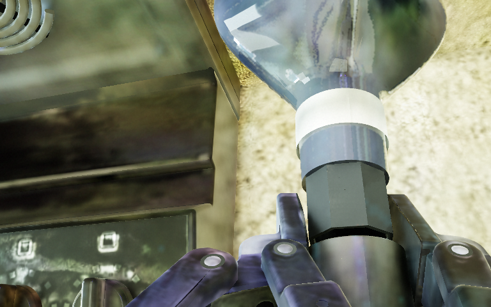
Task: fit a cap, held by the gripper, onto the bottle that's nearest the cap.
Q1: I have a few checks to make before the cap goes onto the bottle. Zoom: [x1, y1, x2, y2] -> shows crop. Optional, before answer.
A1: [270, 137, 440, 307]
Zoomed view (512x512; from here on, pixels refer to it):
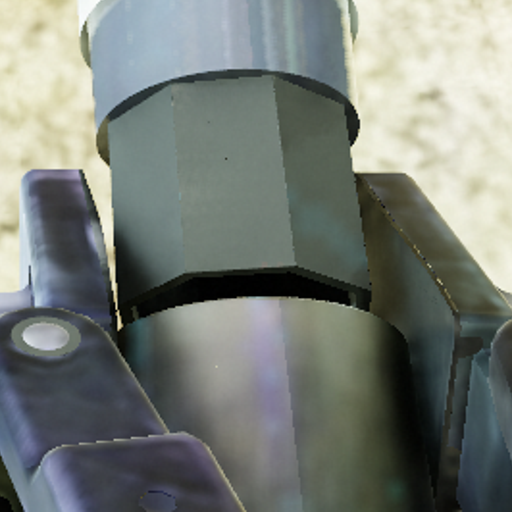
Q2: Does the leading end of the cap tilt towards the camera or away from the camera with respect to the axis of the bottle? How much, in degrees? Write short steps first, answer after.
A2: If it were straight, the cap would be seen about 70° from end-on
It's seen about 68° from end-on
Its rear end leans 70 - 68 = 2° towards the camera, so its leading end points away from the camera
So: 2° away
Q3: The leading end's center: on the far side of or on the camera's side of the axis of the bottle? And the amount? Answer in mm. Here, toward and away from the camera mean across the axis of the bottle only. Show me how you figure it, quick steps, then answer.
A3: Leading end at (246, 360), bottle at (243, 318)
Gap along the axis ≈ 3.3 mm
Pushed straight on, it lands at (243, 330)
Its miss has a component of 11.4 px away from the camera
Scale that way ≈ 3.62 px/mm
Offset = 11.4 / 3.62 = 3.1 mm
So: 3.1 mm to the far side
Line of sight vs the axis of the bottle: 68°
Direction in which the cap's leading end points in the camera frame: [0.03, -0.83, 0.56]
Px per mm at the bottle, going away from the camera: 3.7
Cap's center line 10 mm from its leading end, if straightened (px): (256, 456)
